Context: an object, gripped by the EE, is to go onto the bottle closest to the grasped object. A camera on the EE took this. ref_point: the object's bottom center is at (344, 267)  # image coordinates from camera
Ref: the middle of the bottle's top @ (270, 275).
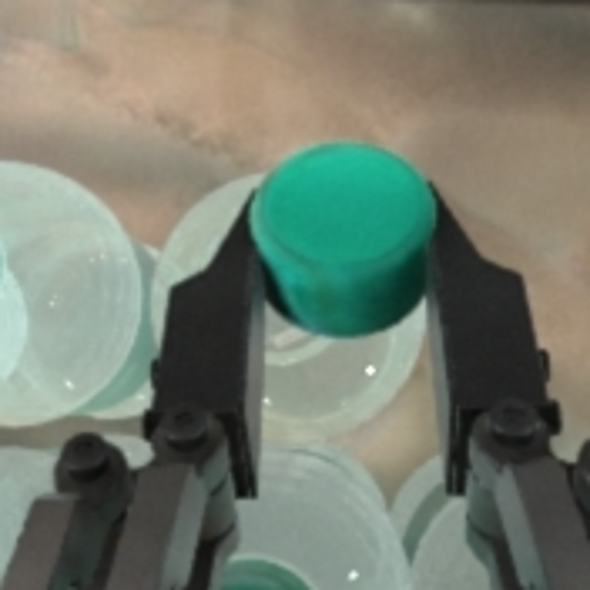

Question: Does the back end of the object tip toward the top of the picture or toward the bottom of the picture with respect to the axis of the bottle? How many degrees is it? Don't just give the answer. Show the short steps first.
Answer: Bottom at (344, 267)
10 mm back along its center line: (342, 231)
If it were straight, that would be at (344, 260)
The difference has a component of 29.7 px toward the top of the picture
At about 5.86 px/mm, that's 29.7 / 5.86 = 5.1 mm
Its back end leans asin(5.1 / 10) = 31° that way, so its bottom points toward the bottom of the picture
Answer: 31 deg up
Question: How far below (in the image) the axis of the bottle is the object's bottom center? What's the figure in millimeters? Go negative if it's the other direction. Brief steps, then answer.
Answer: Bottom at (344, 267), bottle at (270, 275)
Gap along the axis ≈ 8.7 mm
Pushed straight on, it lands at (344, 273)
Its miss has a component of 1.4 px toward the top of the picture
Scale that way ≈ 5.35 px/mm
Offset = 1.4 / 5.35 = 0.3 mm
Answer: -0.3
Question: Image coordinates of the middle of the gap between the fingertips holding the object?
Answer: (341, 192)
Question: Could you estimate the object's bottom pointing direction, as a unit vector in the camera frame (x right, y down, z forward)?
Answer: [0.11, 0.62, 0.78]
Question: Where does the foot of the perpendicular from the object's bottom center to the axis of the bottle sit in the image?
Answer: (267, 270)
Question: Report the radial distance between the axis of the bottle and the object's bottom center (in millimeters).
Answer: 13.6
